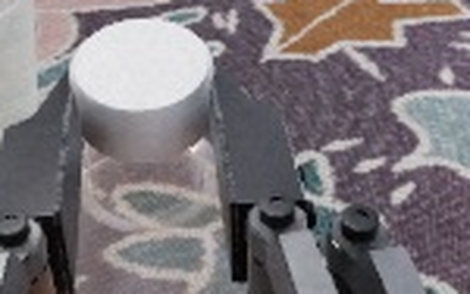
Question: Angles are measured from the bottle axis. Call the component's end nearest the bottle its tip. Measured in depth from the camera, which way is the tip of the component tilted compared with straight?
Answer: Away from the camera

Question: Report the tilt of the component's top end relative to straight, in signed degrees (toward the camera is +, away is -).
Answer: +4°

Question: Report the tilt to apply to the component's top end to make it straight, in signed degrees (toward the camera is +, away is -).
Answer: -4°
